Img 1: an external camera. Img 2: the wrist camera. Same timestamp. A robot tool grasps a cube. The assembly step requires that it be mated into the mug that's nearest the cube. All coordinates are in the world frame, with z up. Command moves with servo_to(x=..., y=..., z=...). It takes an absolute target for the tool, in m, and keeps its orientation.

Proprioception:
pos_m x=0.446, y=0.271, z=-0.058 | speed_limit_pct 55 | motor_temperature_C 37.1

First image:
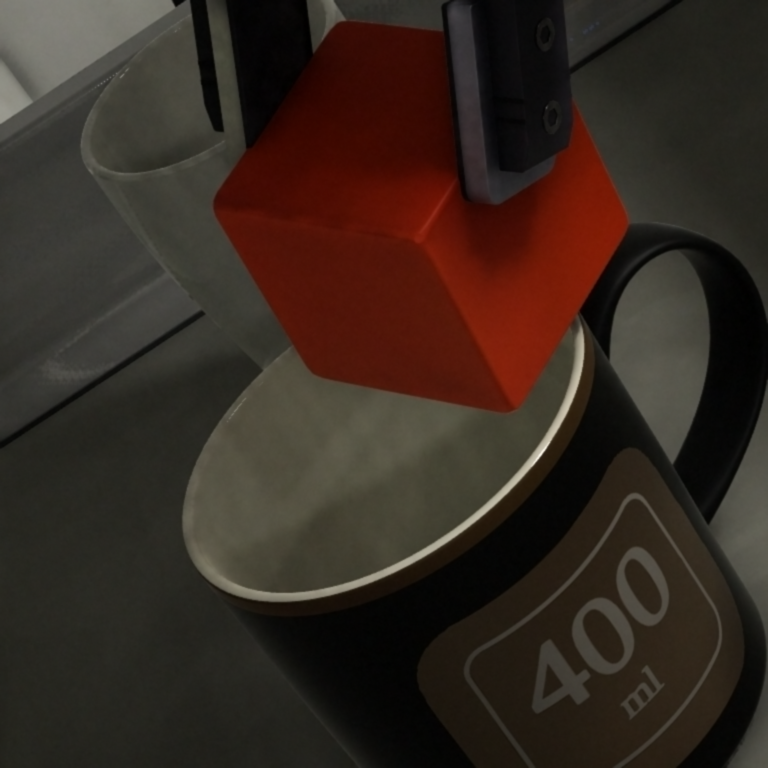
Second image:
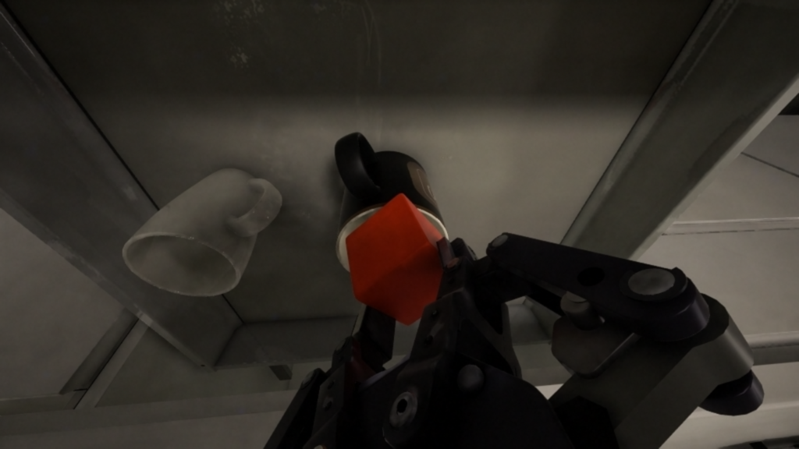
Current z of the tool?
-0.058 m

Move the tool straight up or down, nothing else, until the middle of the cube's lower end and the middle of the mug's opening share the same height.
servo_to(x=0.446, y=0.271, z=-0.071)

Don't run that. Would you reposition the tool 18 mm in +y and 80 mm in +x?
servo_to(x=0.526, y=0.289, z=-0.058)
